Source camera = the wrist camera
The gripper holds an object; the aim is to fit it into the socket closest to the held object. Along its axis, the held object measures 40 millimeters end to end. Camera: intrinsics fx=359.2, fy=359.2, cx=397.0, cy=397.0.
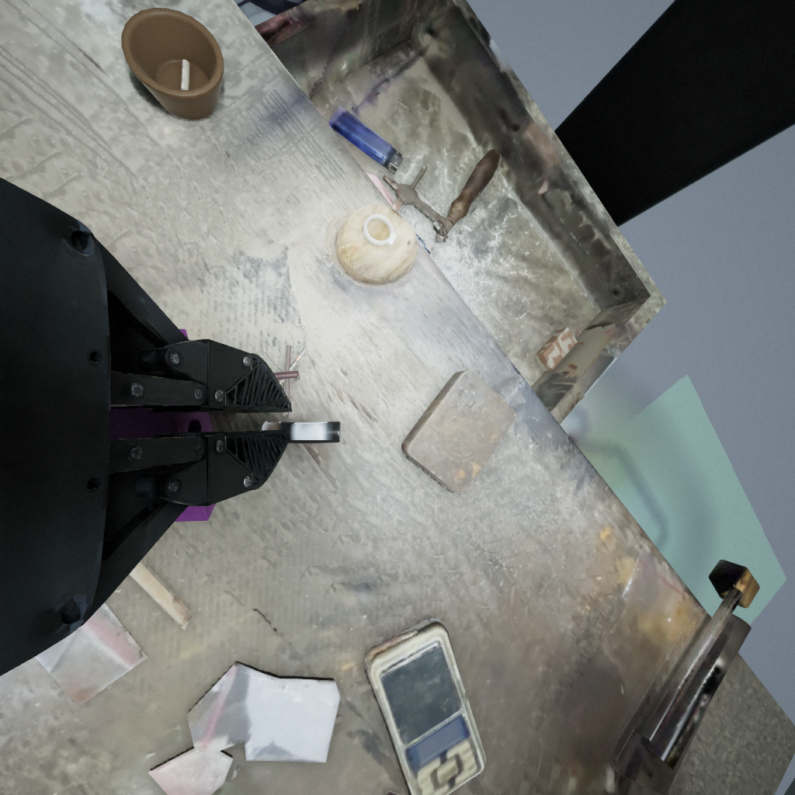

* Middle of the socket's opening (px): (194, 432)
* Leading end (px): (264, 431)
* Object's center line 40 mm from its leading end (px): (340, 431)
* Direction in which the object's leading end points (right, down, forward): [-1.00, -0.01, -0.03]
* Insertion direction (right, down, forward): [-1.00, 0.00, -0.09]
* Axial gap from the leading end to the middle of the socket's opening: 32.3 mm
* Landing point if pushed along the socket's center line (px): (200, 432)
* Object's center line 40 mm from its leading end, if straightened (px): (340, 430)
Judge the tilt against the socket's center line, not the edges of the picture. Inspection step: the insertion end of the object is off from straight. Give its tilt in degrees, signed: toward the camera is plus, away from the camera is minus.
-3°
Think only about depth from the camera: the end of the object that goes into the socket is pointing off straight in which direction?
Away from the camera
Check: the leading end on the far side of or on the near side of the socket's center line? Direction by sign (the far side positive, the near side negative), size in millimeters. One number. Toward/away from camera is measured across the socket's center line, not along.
6.0
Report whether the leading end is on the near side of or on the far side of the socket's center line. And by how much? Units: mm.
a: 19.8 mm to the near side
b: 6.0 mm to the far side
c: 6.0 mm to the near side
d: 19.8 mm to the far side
b
